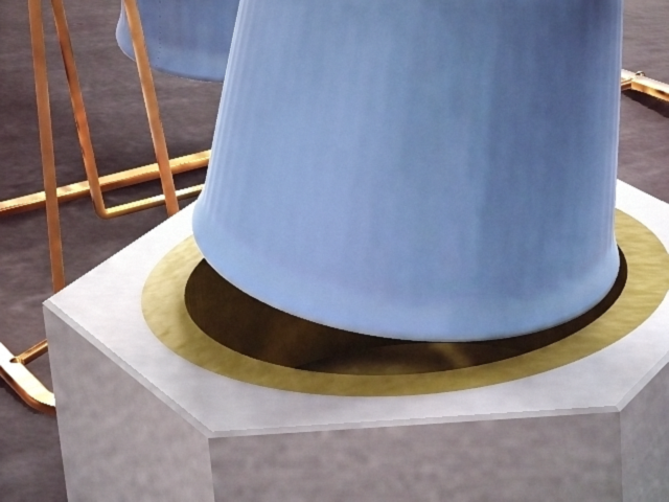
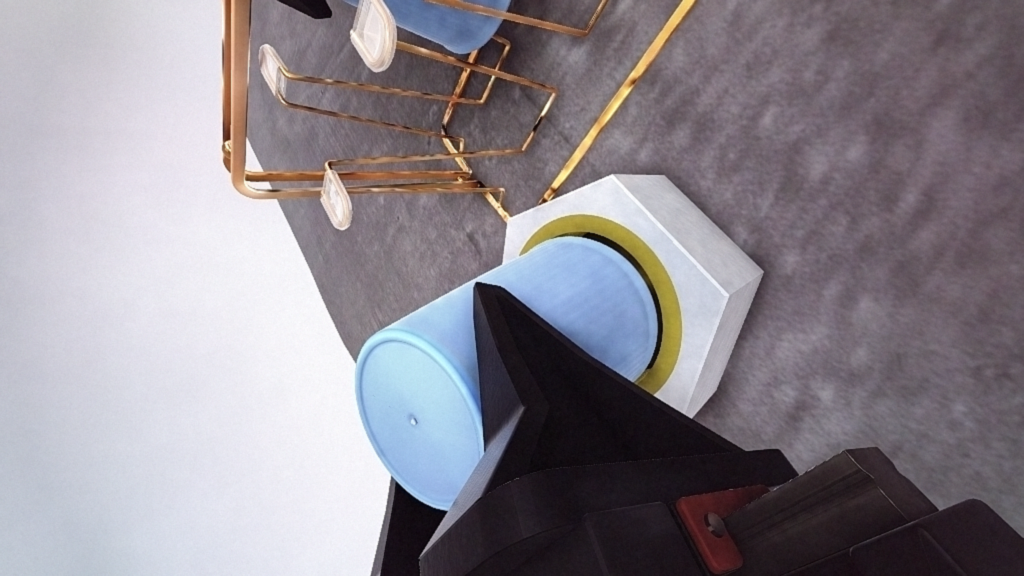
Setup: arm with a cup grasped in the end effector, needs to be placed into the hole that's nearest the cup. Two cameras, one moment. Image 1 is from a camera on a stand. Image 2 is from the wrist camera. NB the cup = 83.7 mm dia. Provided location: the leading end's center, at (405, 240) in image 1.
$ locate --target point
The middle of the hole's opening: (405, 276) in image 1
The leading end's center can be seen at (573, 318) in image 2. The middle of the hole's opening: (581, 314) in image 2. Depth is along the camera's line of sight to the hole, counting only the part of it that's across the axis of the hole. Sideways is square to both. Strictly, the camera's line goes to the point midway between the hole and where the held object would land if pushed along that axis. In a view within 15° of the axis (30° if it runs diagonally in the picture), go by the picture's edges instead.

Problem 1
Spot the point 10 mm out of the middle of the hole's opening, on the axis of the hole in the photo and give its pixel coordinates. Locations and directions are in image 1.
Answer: (401, 229)
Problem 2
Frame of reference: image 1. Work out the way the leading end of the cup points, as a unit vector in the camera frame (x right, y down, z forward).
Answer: [-0.09, 0.89, 0.44]
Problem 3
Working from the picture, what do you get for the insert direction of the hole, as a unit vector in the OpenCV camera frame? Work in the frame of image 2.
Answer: [0.70, -0.20, 0.69]
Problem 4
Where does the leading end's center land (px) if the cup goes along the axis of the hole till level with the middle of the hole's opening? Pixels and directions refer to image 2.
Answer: (582, 314)
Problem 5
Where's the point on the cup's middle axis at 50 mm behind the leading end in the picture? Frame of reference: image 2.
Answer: (520, 352)
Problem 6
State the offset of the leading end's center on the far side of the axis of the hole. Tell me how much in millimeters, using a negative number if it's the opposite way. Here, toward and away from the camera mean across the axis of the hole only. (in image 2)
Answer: -0.5
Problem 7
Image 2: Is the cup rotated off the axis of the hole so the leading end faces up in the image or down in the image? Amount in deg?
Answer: up, 5°
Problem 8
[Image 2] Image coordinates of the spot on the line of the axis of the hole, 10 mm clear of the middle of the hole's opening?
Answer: (570, 319)
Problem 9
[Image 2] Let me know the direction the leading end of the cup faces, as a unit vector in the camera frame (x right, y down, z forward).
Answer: [0.56, -0.22, 0.80]
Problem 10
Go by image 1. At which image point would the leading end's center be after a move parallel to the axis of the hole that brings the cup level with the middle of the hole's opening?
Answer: (407, 276)
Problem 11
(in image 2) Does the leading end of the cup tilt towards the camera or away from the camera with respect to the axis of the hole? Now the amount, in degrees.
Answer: away, 9°
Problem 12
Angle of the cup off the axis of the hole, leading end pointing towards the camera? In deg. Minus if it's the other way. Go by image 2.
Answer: -9
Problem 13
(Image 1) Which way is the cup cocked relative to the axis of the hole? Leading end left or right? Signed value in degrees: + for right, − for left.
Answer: -10
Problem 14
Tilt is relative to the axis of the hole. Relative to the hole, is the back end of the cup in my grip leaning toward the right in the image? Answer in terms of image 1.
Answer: Yes
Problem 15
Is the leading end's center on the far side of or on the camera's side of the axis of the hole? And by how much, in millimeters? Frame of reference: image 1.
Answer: 0.0 mm
